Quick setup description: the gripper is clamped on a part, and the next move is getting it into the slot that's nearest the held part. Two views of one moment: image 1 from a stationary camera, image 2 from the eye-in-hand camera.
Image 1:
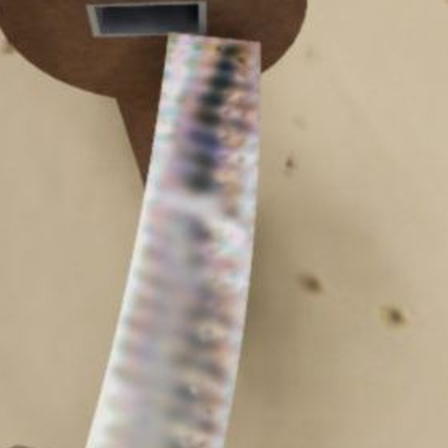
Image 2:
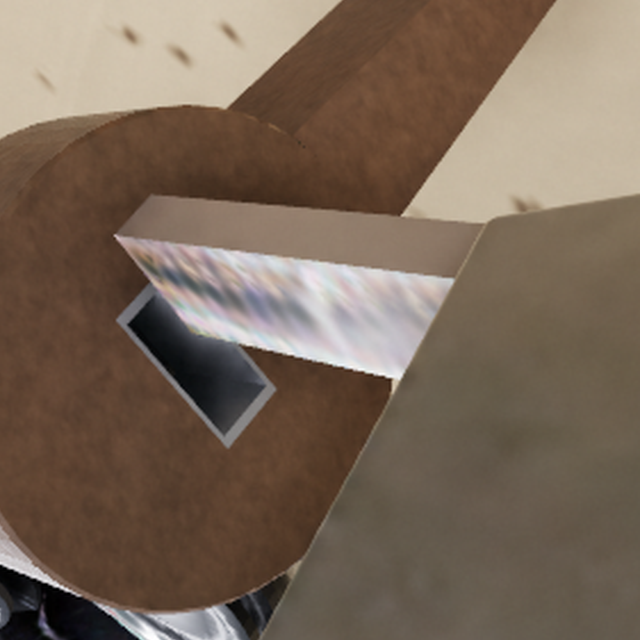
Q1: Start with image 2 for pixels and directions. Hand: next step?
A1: Tilt the part's back end 4° toward the top of the picture and 3° toward the viewer, pivoting on its leading end. Roll it 2° clockwise, as seen from its back end. Shift the part 7 mm toward the bottom of the picture and 5 mm away from the viewer. Then guide it straight in.
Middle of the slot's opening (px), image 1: [147, 19]
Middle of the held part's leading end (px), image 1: [215, 43]
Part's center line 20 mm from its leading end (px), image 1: [201, 185]
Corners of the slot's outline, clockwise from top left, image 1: [93, 6], [198, 3], [199, 32], [100, 34]
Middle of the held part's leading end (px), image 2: [166, 263]
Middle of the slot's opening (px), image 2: [198, 355]
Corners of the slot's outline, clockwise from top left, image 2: [172, 273], [266, 385], [224, 437], [126, 324]
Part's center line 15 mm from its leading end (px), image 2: [272, 281]
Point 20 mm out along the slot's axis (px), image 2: [334, 373]
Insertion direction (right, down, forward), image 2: [-0.60, 0.07, 0.80]
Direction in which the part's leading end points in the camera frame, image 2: [-0.63, 0.00, 0.78]
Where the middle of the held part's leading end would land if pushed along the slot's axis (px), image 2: [151, 263]
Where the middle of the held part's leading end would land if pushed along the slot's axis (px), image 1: [214, 27]
